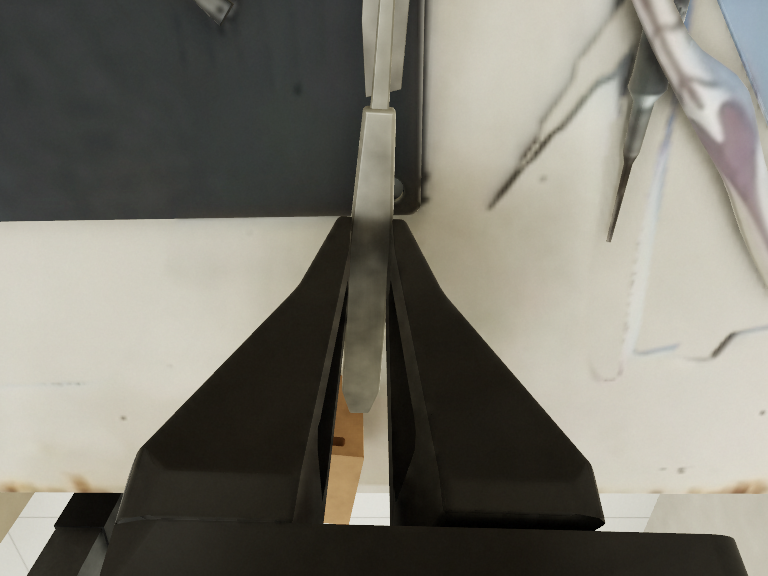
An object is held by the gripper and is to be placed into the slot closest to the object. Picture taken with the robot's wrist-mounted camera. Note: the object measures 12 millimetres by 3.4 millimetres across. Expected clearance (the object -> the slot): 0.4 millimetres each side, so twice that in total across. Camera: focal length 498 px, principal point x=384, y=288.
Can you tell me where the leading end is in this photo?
x=359, y=410
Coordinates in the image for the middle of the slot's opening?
x=326, y=440
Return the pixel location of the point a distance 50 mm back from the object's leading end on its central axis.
x=366, y=293
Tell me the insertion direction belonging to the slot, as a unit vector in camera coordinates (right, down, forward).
[-0.18, 0.86, 0.47]
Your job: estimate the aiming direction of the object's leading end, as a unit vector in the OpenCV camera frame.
[-0.07, 0.79, 0.61]
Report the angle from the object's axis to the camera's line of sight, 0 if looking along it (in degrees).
38°
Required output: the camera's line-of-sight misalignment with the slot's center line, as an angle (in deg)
44°
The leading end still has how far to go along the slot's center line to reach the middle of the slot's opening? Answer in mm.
16.0 mm
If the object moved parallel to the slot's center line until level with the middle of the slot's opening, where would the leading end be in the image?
x=352, y=444
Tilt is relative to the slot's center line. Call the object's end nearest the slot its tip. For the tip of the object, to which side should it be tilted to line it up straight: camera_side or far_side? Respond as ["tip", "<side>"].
["tip", "camera_side"]
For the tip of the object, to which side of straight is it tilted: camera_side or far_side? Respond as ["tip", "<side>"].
["tip", "far_side"]
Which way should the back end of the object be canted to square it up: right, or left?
It should be canted right.
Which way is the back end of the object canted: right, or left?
It's canted left.
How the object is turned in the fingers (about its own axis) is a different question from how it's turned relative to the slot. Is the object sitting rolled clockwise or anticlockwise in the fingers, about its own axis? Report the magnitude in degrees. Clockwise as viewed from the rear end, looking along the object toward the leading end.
anticlockwise, 2°
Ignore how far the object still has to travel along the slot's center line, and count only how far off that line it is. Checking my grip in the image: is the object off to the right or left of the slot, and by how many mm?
Right, 8.9 mm
